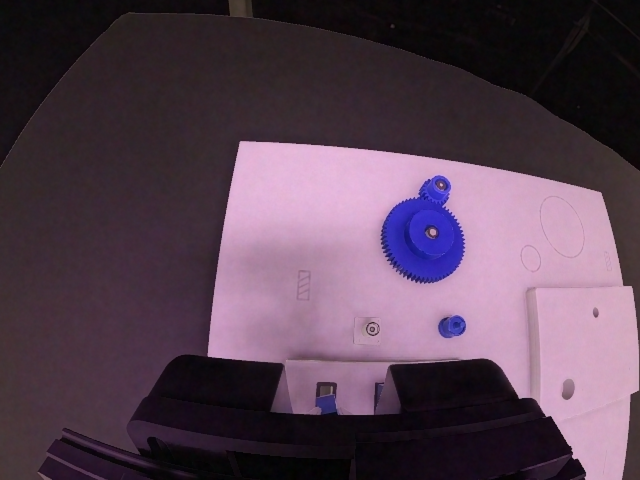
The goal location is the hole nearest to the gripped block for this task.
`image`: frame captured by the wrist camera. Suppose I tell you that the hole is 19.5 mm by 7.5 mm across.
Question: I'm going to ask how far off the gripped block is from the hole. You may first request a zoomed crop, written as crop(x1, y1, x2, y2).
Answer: crop(270, 360, 370, 460)
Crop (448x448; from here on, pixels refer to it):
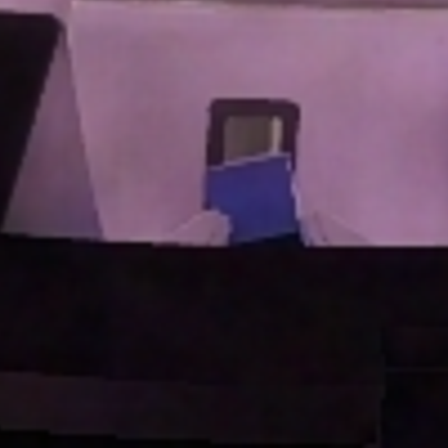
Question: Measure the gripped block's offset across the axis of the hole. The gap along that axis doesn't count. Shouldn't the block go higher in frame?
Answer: Yes
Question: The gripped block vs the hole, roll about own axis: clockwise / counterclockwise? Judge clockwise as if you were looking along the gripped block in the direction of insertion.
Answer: counterclockwise
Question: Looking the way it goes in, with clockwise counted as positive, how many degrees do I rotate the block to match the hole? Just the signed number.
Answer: +14
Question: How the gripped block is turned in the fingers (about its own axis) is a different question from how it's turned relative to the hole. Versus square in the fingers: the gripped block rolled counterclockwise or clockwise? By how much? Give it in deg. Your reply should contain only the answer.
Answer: 13° counterclockwise
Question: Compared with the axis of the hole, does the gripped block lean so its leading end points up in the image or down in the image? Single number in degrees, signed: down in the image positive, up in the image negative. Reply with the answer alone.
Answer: -3
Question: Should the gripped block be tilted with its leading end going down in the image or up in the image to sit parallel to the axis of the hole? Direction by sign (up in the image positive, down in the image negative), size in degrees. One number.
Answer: -3
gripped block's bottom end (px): (264, 228)
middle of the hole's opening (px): (250, 187)
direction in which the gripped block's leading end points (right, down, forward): [0.02, 0.30, 0.95]
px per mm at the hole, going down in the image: 7.2
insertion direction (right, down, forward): [-0.07, 0.35, 0.93]
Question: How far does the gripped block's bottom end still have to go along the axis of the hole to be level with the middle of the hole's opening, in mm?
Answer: Unclear when looking along the axis: probably 3 to 23 mm. A look from the side would help.
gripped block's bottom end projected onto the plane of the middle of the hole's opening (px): (251, 205)
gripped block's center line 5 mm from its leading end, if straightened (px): (268, 235)
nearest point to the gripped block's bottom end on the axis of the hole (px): (263, 207)
